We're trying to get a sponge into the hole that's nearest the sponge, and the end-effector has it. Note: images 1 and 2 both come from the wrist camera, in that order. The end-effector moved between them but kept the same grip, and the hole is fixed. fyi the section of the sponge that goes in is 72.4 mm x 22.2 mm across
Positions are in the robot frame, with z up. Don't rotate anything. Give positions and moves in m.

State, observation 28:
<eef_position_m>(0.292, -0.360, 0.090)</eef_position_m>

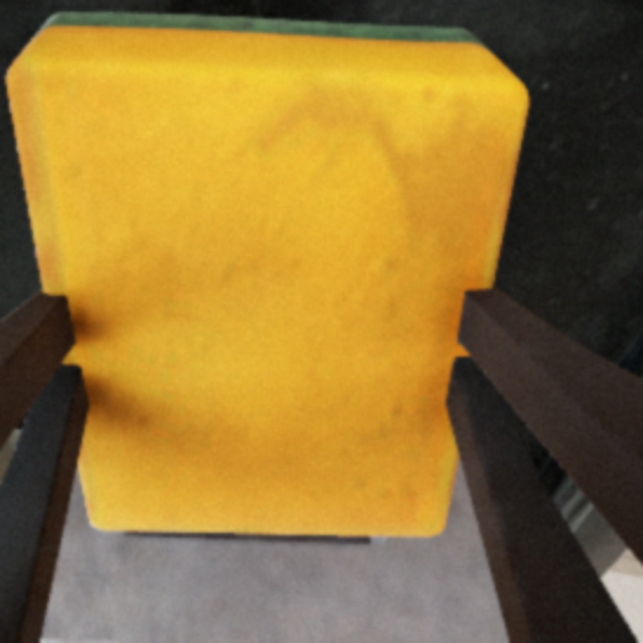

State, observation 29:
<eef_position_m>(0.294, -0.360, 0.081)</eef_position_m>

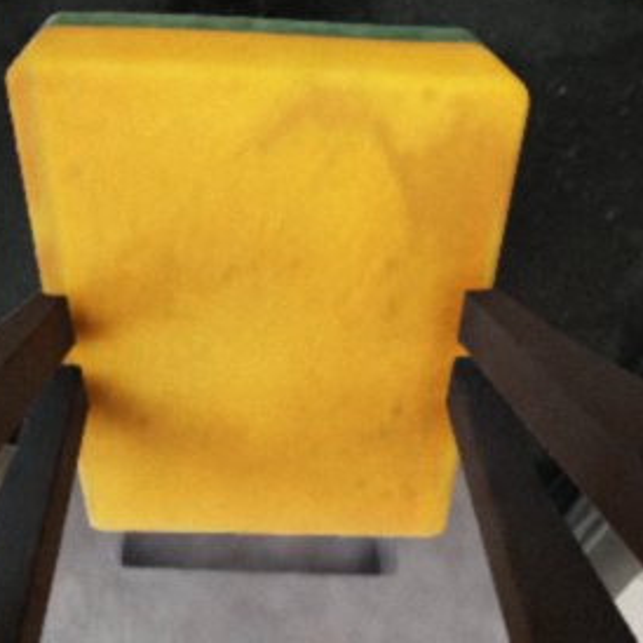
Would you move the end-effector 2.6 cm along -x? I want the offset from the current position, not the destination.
(-0.026, 0.000, 0.000)
